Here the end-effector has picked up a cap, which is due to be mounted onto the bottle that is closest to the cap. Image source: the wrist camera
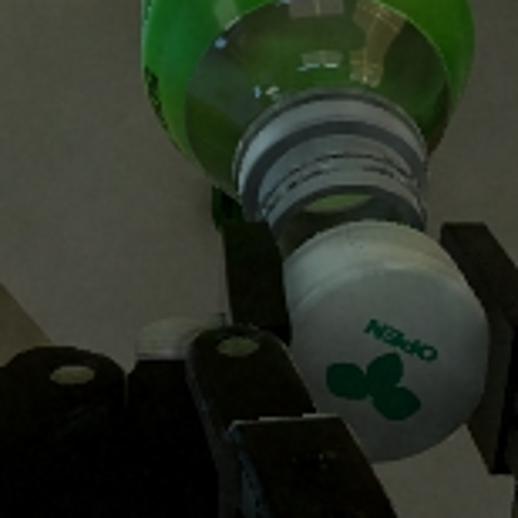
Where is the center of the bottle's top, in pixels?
(346, 249)

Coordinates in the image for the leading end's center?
(364, 316)

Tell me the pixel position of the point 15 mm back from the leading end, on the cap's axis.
(383, 361)

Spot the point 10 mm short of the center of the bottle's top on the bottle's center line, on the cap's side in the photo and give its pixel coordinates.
(353, 293)

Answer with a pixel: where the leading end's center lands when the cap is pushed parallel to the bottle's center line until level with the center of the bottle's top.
(352, 247)

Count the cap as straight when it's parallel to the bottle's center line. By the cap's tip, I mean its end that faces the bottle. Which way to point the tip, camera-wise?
Toward the camera.
